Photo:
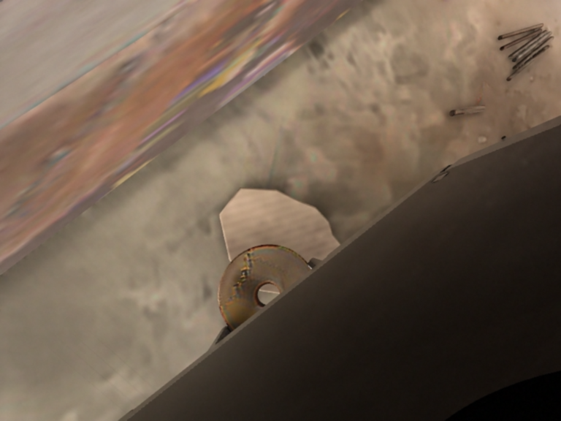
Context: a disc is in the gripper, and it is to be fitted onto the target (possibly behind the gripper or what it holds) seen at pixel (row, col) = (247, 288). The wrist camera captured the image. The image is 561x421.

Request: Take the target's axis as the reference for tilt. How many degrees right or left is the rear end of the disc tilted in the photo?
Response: 7° left.

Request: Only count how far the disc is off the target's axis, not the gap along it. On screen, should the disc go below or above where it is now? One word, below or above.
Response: above

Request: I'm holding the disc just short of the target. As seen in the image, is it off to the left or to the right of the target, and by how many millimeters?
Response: To the left, 24.0 mm

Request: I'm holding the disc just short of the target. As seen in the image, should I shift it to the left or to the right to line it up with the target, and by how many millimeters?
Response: To the right, 24.0 mm

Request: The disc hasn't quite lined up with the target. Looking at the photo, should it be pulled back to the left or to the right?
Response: It should be pulled back to the right.
